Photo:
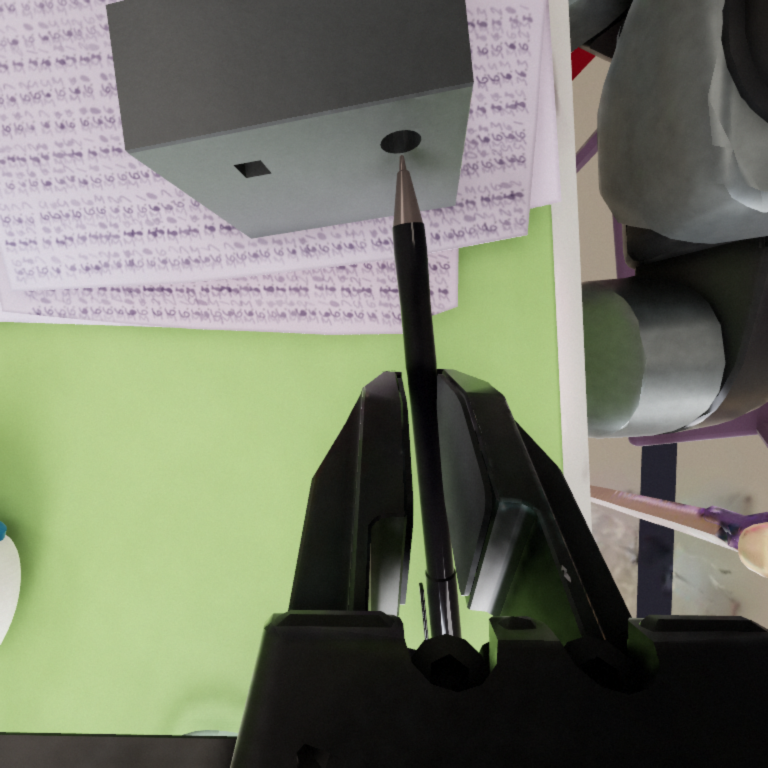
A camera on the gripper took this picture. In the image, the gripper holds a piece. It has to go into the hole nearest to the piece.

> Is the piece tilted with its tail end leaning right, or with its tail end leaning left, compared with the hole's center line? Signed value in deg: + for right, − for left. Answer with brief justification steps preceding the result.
Leading end at [401, 154]
50 mm back along its center line: [421, 365]
If it were straight, that would be at [425, 366]
The difference has a component of 4.0 px left
At about 4.07 px/mm, that's 4.0 / 4.07 = 1.0 mm
Its tail end leans asin(1.0 / 50) = 1° that way, so its leading end points right
So: -1
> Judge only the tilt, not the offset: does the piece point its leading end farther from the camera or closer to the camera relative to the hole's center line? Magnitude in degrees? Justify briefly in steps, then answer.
If it were straight, the piece would be seen about 63° from end-on
It's seen about 71° from end-on
Its tail end leans 71 - 63 = 8° farther from the camera, so its leading end points closer to the camera
So: Closer, 8 deg
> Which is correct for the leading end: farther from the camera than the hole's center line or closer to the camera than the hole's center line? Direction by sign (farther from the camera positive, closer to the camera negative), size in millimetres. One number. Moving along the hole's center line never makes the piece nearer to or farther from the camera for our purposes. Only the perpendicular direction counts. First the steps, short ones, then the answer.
Leading end at [401, 154], hole at [400, 142]
Gap along the axis ≈ 1.6 mm
Pushed straight in, it lands at [400, 147]
Its miss has a component of 5.4 px farther from the camera
Scale that way ≈ 2.33 px/mm
Offset = 5.4 / 2.33 = 2.3 mm
So: 2.3
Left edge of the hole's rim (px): [380, 145]
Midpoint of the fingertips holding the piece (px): [422, 377]
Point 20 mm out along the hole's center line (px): [410, 230]
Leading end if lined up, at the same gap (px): [401, 149]
